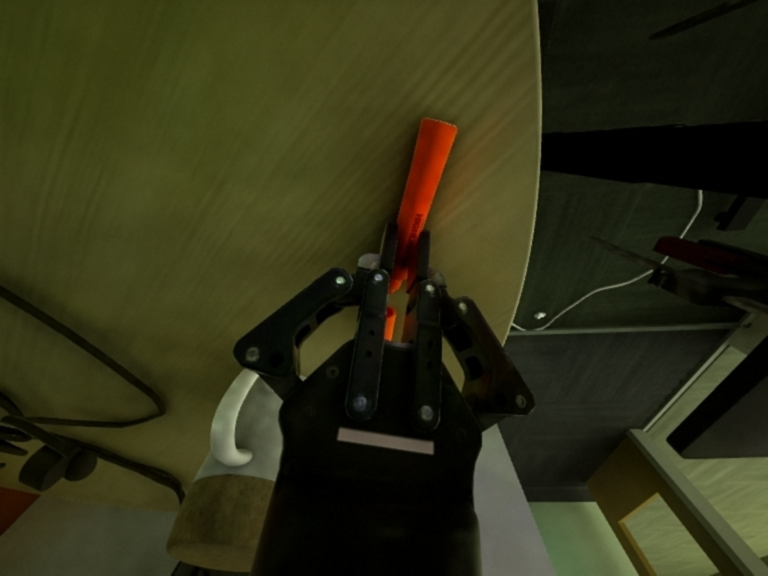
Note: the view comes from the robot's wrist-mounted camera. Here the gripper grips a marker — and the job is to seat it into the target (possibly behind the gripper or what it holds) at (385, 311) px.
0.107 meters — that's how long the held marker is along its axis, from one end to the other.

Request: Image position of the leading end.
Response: (388, 295)
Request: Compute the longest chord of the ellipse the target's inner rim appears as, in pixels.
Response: 16 px
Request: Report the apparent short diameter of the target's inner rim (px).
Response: 10 px
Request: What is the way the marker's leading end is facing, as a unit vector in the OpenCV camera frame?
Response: [-0.23, 0.81, 0.53]
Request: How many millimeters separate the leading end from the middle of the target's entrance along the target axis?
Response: 14.5 mm
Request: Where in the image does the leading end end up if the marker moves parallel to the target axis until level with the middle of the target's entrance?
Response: (386, 310)
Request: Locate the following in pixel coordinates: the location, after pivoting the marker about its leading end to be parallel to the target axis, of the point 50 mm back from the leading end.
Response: (398, 228)
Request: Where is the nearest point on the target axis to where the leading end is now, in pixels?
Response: (388, 296)
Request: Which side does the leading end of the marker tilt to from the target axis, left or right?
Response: left
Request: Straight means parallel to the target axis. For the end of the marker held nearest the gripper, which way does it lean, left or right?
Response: right
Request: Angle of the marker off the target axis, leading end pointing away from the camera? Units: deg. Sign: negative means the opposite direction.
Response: 1
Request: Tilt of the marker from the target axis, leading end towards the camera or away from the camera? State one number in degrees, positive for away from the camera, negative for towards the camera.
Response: 1
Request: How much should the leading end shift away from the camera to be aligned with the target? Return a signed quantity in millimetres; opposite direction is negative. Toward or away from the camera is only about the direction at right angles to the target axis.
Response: -1.5
